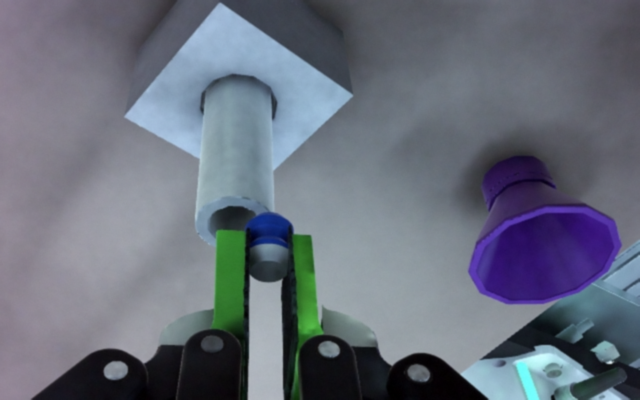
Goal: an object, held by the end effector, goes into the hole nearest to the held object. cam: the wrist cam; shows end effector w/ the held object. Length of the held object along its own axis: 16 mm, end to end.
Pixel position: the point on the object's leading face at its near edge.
(269, 209)

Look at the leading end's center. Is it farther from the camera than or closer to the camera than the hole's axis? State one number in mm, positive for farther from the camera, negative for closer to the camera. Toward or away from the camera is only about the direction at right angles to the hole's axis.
-5.4

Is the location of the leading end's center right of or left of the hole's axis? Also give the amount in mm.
9.4 mm right

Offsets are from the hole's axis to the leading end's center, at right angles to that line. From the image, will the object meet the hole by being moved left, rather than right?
Yes

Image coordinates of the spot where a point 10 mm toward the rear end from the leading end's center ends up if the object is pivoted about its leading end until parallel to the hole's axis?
(270, 251)

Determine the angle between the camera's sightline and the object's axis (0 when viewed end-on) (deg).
50

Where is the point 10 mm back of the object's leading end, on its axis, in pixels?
(268, 253)

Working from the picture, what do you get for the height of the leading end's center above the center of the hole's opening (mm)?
4.5

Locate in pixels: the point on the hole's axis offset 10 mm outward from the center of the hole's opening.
(234, 252)

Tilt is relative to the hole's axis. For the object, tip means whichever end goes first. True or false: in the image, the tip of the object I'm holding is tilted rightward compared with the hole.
True

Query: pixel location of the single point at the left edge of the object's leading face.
(247, 222)

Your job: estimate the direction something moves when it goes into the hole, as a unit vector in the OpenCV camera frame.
[-0.06, -0.70, 0.71]

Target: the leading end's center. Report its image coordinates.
(269, 223)

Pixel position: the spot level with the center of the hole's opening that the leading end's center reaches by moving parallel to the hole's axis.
(269, 211)

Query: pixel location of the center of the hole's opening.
(235, 225)

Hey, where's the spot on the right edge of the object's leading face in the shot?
(291, 223)
